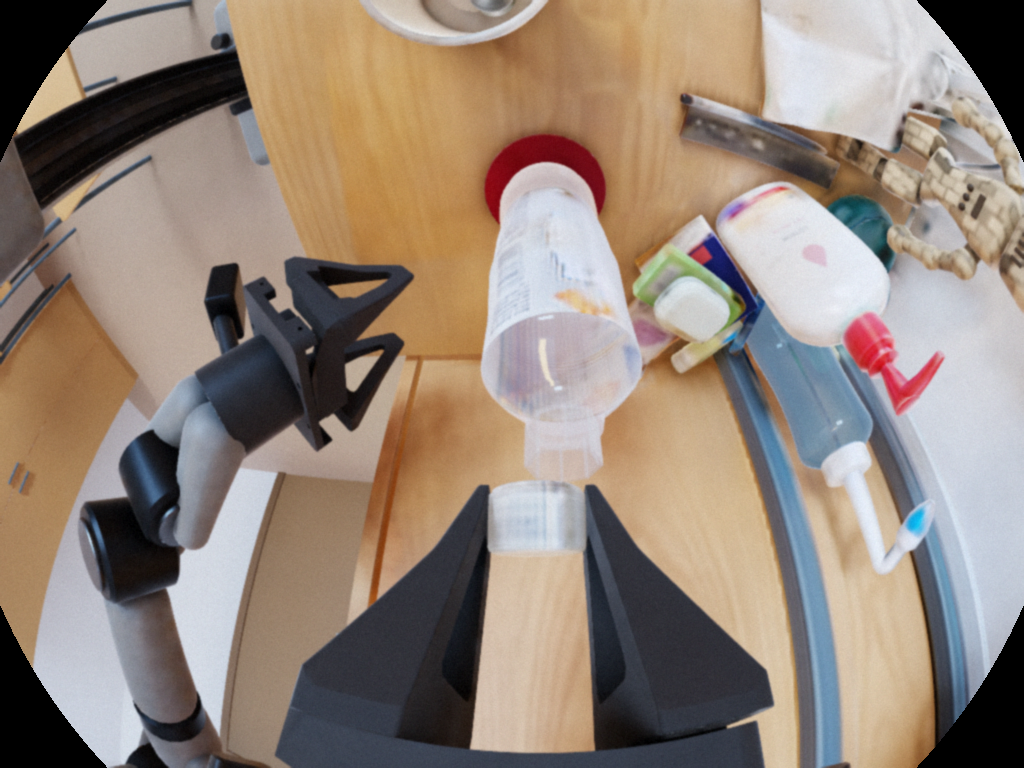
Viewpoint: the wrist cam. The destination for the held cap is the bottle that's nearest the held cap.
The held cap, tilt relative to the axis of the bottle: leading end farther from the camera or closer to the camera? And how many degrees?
closer, 10.9°

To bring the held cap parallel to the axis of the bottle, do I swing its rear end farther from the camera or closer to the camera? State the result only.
closer

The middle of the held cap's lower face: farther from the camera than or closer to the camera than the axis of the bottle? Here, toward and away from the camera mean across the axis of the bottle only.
farther

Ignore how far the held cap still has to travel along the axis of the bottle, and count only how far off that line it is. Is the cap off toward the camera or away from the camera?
away from the camera
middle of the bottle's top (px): [563, 466]
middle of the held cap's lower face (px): [536, 491]
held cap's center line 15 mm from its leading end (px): [537, 539]
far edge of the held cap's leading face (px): [538, 500]
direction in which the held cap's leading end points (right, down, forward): [0.01, -0.87, 0.50]
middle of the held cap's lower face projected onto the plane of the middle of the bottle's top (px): [536, 472]
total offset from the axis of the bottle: 9.0 mm
